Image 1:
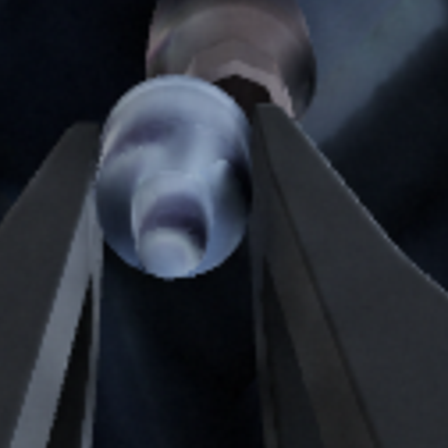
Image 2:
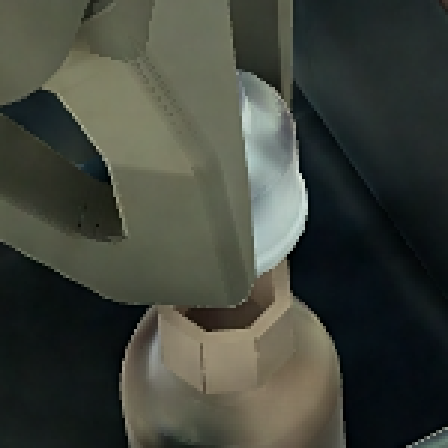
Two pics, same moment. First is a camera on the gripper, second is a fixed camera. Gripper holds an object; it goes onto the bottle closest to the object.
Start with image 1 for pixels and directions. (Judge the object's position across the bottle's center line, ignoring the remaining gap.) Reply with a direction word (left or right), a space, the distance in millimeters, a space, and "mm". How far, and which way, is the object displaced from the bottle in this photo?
left 6.0 mm
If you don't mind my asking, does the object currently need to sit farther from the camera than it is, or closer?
closer
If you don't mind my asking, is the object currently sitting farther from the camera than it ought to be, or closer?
farther
